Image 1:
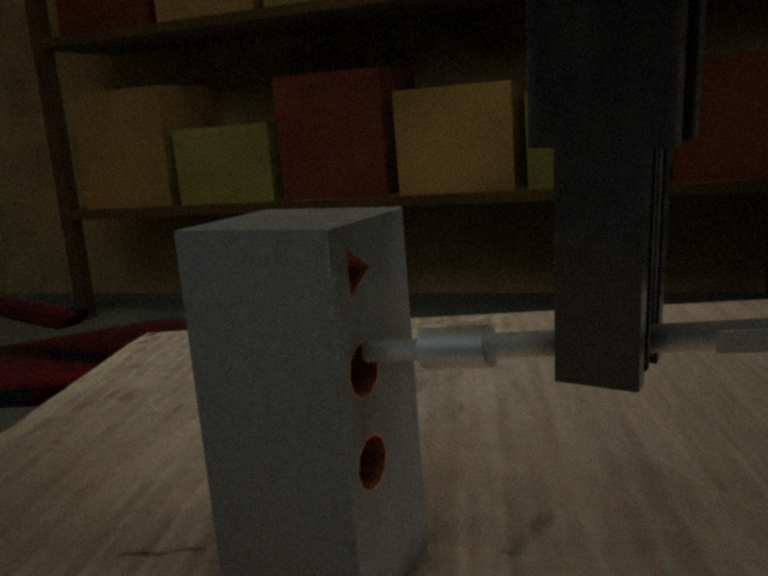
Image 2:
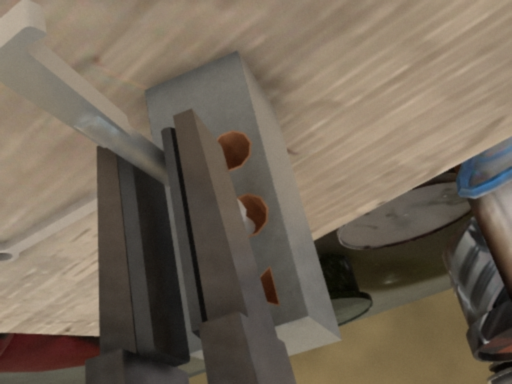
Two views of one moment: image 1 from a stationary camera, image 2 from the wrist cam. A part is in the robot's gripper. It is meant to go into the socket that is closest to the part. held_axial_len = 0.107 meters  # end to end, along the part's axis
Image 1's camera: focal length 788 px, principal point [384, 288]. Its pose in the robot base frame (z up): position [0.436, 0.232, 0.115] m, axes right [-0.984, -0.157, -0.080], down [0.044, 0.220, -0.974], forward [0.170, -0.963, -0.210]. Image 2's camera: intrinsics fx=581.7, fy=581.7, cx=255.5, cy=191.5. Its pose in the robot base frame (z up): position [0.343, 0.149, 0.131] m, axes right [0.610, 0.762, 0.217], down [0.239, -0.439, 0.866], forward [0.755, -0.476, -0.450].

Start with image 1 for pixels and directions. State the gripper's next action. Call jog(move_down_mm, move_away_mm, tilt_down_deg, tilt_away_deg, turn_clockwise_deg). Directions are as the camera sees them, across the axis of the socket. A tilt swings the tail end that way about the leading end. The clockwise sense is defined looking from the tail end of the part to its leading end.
jog(4.0, 1.4, 6, 3, 0)
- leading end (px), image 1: [367, 351]
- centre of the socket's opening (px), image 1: [364, 369]
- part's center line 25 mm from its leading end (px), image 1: [467, 347]
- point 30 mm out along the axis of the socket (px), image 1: [488, 380]
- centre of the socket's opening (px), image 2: [246, 215]
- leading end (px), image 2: [247, 227]
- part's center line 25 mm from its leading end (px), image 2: [217, 206]
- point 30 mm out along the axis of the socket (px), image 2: [204, 175]
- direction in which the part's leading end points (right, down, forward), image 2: [0.29, 0.27, 0.92]
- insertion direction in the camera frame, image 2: [0.33, 0.37, 0.87]
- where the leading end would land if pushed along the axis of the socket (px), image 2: [249, 228]
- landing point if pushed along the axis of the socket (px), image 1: [363, 351]
